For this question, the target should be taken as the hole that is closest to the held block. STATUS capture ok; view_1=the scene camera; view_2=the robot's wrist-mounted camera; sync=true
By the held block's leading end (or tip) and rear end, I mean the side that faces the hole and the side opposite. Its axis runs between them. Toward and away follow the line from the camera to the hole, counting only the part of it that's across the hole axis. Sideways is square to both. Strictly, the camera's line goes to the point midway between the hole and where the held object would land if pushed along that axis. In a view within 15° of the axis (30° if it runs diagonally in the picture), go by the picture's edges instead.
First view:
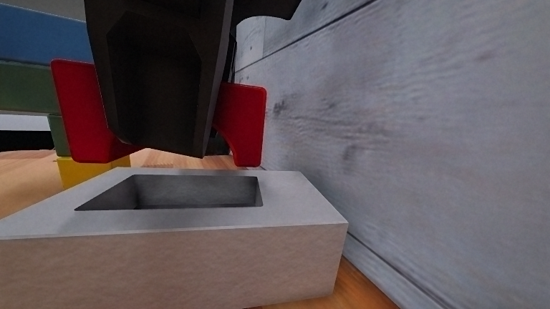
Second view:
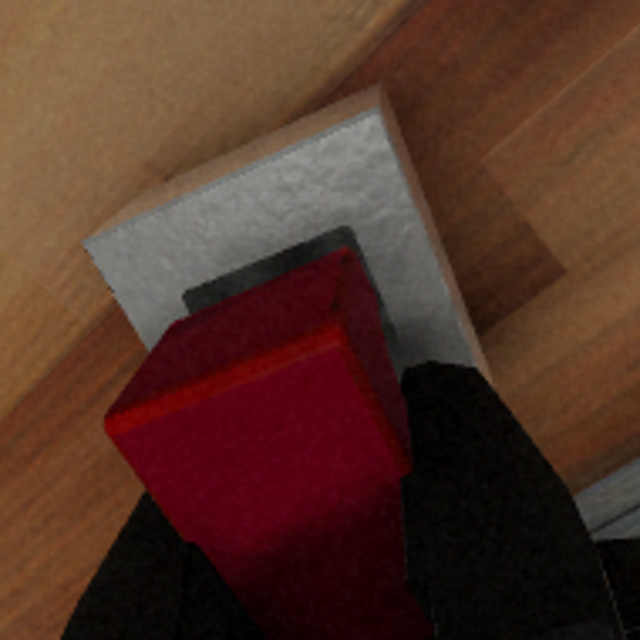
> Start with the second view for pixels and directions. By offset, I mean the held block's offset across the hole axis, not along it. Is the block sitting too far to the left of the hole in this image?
No
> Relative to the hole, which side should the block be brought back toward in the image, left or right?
Left
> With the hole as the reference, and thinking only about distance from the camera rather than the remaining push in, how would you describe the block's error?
Closer to the camera than the target
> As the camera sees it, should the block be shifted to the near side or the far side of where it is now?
the far side
